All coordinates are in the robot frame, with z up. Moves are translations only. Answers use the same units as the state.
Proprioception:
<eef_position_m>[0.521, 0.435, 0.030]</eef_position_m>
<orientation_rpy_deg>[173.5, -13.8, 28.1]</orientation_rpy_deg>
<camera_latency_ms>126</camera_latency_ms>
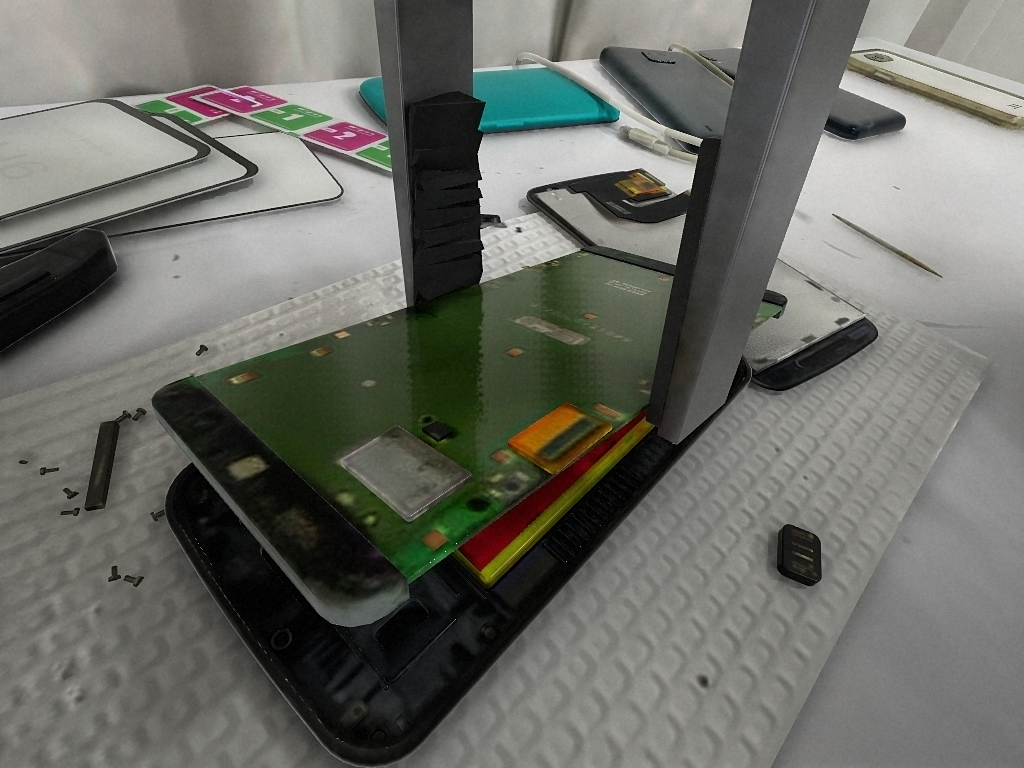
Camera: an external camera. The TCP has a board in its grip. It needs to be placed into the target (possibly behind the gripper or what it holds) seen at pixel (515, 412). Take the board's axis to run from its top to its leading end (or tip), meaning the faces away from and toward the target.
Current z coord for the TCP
0.030 m
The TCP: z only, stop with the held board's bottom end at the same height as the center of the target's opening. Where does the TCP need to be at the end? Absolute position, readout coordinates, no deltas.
[0.521, 0.435, 0.011]
